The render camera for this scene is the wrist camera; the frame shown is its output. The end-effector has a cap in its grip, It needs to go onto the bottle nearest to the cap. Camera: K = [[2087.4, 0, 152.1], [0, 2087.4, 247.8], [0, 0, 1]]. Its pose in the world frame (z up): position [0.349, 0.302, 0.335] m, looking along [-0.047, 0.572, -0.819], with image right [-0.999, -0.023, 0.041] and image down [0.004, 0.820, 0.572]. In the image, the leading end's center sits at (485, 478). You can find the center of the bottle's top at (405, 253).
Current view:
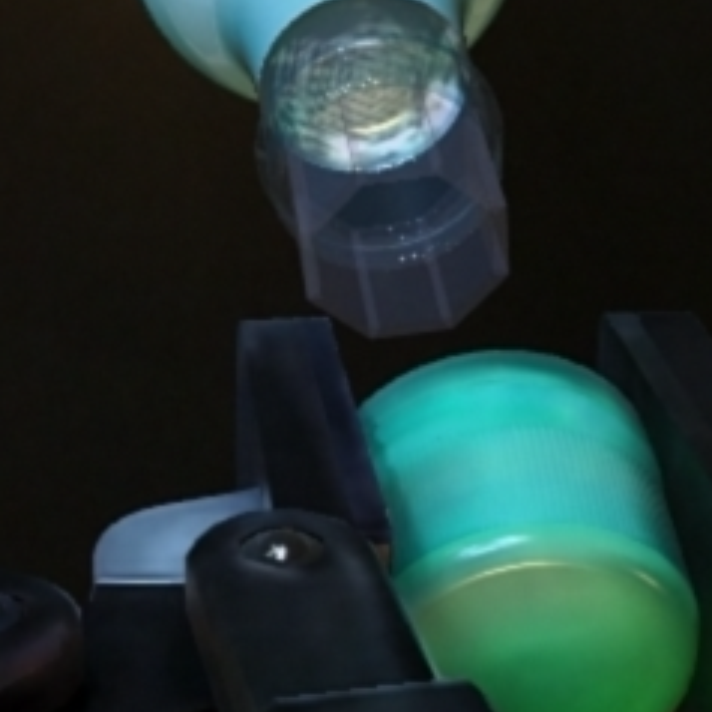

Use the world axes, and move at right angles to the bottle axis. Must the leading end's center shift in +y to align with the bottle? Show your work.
Move right ≈ -1.9 mm, along [-0.96, -0.29, 0.00]
Move away from the camera ≈ 5.2 mm, along [-0.29, 0.96, 0.00]
y: -1.9 × -0.29 + 5.2 × 0.96 = 5.5 mm
Final answer: yes

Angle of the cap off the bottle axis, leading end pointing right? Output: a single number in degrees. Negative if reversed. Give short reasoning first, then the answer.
Leading end at (485, 478)
20 mm back along its center line: (530, 667)
If it were straight, that would be at (534, 668)
The difference has a component of 3.8 px left
At about 14.46 px/mm, that's 3.8 / 14.46 = 0.3 mm
Its tail end leans asin(0.3 / 20) = 1° that way, so its leading end points right
Final answer: 1

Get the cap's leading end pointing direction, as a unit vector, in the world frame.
[-0.02, 0.00, -1.00]

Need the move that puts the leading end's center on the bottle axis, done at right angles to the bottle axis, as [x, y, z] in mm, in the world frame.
[0.3, 5.5, 0.0]

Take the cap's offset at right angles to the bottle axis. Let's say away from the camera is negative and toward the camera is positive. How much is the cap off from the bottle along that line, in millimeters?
+5.2 mm

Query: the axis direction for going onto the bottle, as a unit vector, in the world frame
[0.00, 0.00, -1.00]
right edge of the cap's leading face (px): (649, 441)
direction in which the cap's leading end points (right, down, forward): [-0.03, -0.57, 0.82]
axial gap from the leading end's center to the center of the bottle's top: 38.3 mm
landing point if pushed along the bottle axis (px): (414, 204)
